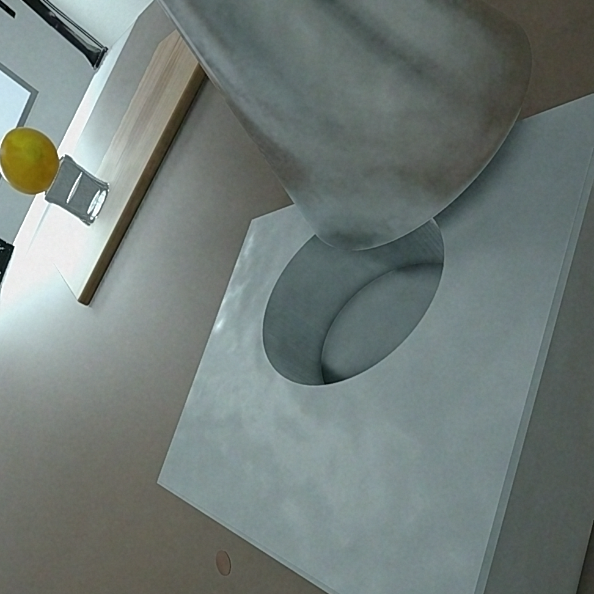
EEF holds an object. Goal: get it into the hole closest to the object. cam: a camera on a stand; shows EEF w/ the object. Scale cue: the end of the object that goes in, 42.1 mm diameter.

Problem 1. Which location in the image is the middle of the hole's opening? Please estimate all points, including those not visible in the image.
(336, 292)

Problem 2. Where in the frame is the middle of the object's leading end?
(396, 143)

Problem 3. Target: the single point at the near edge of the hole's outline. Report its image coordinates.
(381, 360)

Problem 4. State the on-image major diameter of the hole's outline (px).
219

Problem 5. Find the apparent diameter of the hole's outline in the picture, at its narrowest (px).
138

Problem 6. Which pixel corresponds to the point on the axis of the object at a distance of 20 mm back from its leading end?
(328, 75)

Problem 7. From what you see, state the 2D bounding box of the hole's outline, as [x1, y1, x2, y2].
[262, 201, 444, 385]

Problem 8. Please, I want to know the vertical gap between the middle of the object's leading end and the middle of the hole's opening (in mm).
9.2

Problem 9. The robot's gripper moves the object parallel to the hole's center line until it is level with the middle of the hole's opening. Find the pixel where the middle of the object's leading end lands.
(417, 174)

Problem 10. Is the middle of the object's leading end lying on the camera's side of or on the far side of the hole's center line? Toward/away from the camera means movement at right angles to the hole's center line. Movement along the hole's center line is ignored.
Far side

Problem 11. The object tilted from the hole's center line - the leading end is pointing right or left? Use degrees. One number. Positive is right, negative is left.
6

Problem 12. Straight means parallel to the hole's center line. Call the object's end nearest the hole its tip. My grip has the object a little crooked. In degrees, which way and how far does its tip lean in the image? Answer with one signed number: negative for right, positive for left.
-6°

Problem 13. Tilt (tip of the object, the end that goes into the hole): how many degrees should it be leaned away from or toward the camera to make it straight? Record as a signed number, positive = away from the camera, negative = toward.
-3°

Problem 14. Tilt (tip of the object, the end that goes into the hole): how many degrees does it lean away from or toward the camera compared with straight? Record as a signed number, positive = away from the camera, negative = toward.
3°
